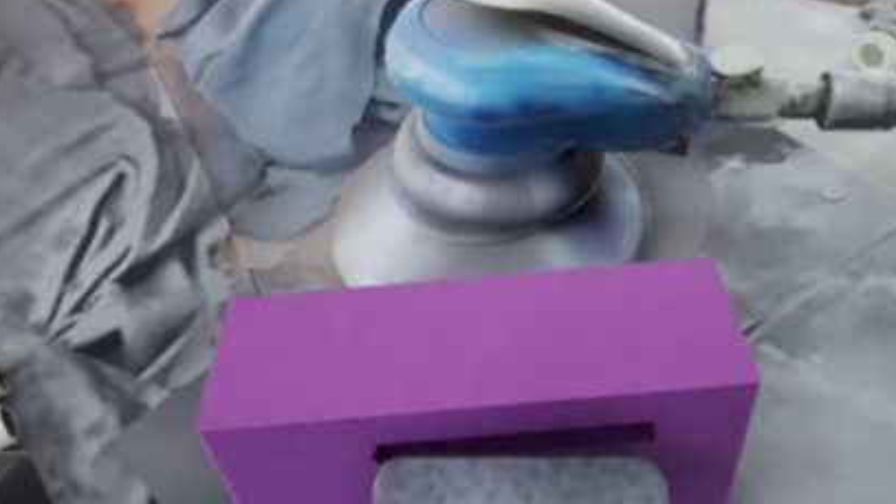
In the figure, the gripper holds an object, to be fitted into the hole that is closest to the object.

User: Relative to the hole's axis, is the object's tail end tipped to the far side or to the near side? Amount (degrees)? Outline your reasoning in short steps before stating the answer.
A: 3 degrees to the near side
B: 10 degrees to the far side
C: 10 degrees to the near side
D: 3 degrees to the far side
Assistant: Leading end at (518, 453)
10 mm back along its center line: (519, 502)
If it were straight, that would be at (522, 498)
The difference has a component of 4.5 px to the far side
At about 2.51 px/mm, that's 4.5 / 2.51 = 1.8 mm
Its tail end leans asin(1.8 / 10) = 10° that way, so its leading end points to the near side
=> B
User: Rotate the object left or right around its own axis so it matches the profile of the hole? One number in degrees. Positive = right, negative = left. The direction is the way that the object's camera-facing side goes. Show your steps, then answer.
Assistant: Across its leading end, its midline runs from (388, 453) to (650, 452)
Matched to the hole, that would run from (388, 454) to (650, 451)
So it's rolled about 1° right
=> -1
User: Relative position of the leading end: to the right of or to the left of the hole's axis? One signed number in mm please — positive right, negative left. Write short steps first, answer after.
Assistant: Leading end at (518, 453), hole at (517, 442)
Gap along the axis ≈ 2.5 mm
Pushed straight in, it lands at (517, 442)
Its miss has a component of 0.2 px right
Scale that way ≈ 4.7 px/mm
Offset = 0.2 / 4.7 = 0.0 mm
=> 0.0
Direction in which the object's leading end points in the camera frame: [0.01, -0.77, 0.63]
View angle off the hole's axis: 58 degrees
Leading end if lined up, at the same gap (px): (518, 453)
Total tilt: 11 degrees
